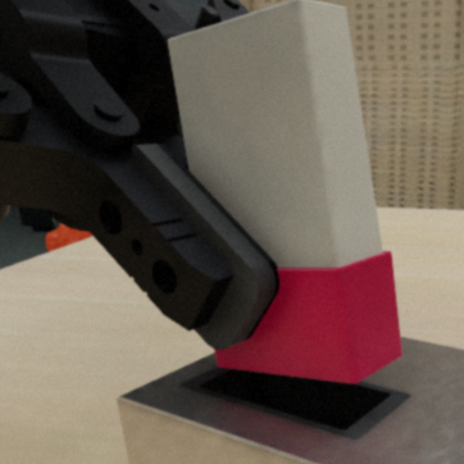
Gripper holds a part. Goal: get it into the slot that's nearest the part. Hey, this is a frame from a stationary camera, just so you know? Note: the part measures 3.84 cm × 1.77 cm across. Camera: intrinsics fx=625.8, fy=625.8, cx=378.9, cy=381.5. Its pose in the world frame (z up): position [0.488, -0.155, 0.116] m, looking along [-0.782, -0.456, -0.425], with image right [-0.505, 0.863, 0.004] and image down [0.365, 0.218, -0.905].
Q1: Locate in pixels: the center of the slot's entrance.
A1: [293, 390]
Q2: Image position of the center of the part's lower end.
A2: [307, 361]
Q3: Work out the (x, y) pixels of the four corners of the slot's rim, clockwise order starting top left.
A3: [197, 386], [253, 357], [392, 393], [344, 430]
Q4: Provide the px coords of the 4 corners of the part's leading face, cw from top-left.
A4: [216, 367], [270, 343], [404, 355], [355, 384]
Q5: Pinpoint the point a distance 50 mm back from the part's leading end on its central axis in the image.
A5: [267, 112]
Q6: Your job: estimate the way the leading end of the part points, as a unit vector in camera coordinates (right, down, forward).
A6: [0.11, 0.93, 0.34]
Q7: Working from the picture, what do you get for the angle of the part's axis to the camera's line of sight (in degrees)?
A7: 73°
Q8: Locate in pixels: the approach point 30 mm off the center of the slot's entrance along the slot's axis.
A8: [285, 257]
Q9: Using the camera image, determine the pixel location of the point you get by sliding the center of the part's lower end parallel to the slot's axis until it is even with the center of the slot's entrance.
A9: [309, 393]
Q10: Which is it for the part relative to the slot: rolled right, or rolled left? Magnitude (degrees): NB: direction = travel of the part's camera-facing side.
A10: left, 3°
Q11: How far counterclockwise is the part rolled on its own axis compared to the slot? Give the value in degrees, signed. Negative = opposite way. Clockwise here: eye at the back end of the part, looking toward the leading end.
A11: -3
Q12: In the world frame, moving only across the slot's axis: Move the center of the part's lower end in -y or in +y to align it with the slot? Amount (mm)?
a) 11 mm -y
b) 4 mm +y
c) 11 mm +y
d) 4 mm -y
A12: d
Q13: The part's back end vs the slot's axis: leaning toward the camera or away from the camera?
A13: away
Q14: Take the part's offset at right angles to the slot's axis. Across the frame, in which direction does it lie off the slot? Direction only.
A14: right
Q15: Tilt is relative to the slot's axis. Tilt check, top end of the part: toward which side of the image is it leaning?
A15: Left
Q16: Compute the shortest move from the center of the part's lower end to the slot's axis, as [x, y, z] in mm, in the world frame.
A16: [0.2, -4.1, 0.0]
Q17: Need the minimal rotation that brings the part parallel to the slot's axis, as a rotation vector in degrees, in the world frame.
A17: [-8, 1, 0]
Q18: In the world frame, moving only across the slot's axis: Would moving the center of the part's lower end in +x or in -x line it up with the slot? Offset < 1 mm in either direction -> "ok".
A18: ok
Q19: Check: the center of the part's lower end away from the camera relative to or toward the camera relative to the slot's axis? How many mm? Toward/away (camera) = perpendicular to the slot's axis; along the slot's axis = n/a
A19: toward, 2 mm
